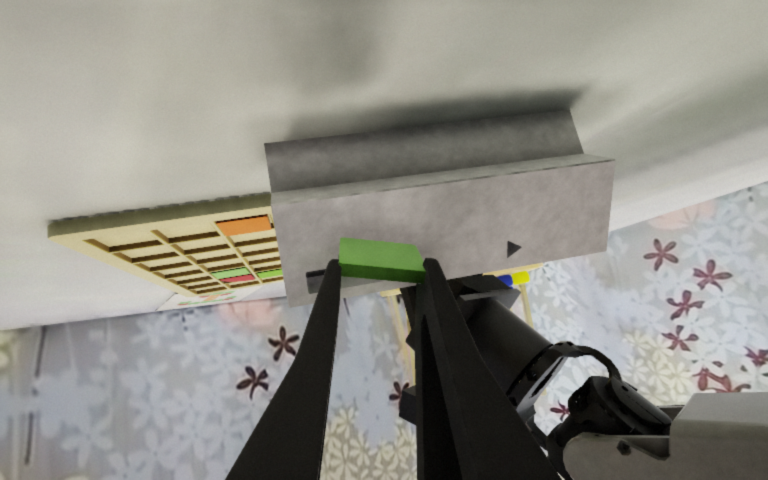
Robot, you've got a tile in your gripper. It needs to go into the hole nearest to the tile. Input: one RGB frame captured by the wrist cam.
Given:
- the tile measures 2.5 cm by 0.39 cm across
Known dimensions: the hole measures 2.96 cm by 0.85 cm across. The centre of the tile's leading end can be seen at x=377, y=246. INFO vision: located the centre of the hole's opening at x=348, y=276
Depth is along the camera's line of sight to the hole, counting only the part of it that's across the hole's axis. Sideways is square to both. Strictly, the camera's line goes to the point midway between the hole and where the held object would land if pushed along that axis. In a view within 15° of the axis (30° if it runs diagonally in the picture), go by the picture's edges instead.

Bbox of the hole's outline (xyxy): [305, 258, 388, 294]
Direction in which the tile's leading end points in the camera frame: [-0.08, -0.29, 0.95]
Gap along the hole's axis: 1.1 cm
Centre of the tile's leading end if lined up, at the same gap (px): x=353, y=289
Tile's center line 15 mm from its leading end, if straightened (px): x=388, y=262
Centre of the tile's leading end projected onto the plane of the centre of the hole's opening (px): x=370, y=236
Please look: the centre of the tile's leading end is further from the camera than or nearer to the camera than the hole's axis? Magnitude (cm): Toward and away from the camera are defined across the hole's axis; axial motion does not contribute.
1.0 cm nearer
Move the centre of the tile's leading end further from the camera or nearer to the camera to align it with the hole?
Further
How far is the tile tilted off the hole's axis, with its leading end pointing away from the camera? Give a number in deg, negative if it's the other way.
5.0
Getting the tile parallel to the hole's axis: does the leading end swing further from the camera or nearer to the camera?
Nearer
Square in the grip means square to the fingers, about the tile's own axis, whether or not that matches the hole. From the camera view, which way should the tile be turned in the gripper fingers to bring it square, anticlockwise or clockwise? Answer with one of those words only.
anticlockwise
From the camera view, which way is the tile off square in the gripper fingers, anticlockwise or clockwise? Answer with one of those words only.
clockwise
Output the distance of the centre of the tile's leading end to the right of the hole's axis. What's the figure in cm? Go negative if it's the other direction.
1.4
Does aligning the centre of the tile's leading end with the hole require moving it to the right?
No
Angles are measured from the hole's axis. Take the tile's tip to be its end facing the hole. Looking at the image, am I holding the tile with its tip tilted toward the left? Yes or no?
No
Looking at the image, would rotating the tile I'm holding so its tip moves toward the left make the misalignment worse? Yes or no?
No
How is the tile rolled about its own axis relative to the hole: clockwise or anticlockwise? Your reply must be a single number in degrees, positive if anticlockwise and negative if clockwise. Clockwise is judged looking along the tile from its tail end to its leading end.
-12.4
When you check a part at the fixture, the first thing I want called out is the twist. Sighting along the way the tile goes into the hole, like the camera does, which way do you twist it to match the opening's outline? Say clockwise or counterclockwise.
counterclockwise
